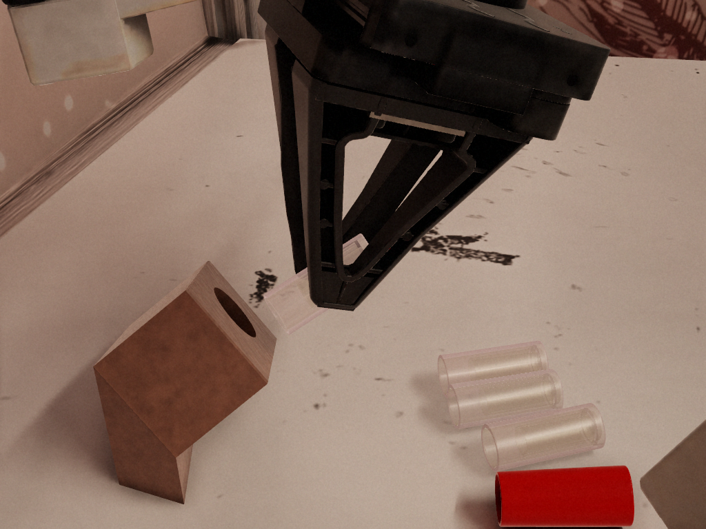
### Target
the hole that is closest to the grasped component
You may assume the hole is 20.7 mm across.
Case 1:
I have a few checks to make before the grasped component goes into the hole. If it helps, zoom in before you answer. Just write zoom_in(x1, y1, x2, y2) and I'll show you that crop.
zoom_in(180, 270, 370, 460)
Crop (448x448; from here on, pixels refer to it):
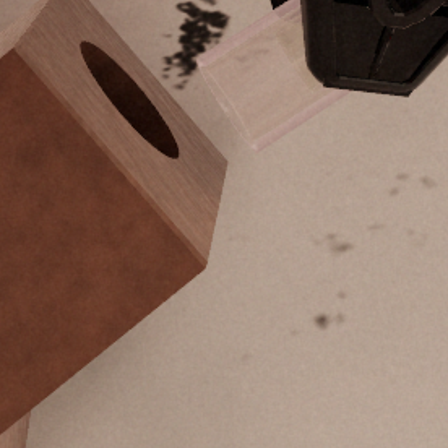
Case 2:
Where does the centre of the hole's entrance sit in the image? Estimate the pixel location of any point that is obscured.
(130, 99)
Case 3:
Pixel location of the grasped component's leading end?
(226, 106)
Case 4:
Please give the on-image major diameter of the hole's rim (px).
150 px
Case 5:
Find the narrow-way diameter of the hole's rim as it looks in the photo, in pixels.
31 px
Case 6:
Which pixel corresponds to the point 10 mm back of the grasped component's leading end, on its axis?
(289, 65)
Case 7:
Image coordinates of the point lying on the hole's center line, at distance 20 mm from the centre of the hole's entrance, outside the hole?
(241, 8)
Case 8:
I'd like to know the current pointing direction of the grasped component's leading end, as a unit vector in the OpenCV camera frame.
[-0.84, 0.54, -0.01]
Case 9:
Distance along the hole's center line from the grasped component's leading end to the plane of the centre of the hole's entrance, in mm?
11.4 mm
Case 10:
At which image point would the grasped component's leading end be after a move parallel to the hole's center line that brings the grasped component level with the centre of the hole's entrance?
(161, 158)
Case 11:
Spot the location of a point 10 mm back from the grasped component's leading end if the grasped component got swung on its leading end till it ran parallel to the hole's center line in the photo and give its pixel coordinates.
(284, 59)
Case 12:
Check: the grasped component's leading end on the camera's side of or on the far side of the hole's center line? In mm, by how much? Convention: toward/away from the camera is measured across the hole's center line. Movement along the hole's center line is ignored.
camera's side, 8.5 mm
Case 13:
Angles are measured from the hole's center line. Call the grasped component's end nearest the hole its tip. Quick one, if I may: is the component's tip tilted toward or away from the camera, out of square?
Toward
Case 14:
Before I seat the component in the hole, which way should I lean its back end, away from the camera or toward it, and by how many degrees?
Toward the camera, by 5 degrees.
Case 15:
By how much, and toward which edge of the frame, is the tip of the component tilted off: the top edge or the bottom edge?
6° toward the top edge
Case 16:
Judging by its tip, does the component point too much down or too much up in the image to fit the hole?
up
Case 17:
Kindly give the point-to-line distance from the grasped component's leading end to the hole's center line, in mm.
12.4 mm
